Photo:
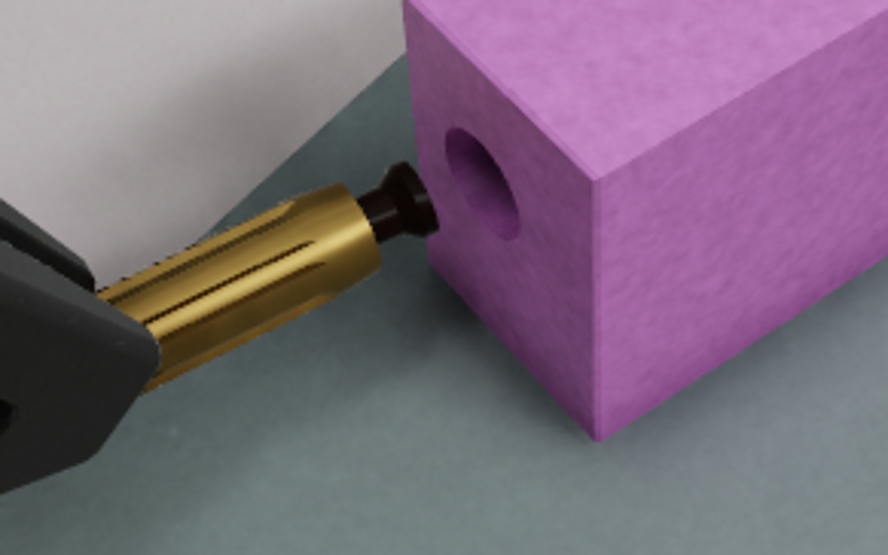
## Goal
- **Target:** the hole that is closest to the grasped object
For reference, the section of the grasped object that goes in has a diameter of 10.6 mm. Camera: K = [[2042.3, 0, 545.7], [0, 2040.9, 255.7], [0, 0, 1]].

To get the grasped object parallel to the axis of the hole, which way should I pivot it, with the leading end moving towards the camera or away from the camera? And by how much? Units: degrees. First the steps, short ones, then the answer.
If it were straight, the grasped object would be seen about 71° from end-on
It's seen about 77° from end-on
Its rear end leans 77 - 71 = 6° away from the camera, so its leading end points towards the camera
Final answer: away, 6 degrees

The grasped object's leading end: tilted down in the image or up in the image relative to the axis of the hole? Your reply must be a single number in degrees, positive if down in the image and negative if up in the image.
4

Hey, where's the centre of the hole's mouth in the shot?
[482, 184]

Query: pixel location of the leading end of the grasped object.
[421, 195]

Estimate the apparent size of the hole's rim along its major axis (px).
129 px

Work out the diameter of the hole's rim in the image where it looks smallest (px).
45 px

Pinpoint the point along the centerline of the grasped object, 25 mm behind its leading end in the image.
[191, 307]

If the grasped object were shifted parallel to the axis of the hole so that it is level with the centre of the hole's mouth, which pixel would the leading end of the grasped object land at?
[472, 166]

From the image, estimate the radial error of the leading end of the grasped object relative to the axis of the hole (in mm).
2.1 mm

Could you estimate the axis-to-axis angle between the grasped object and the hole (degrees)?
7 degrees
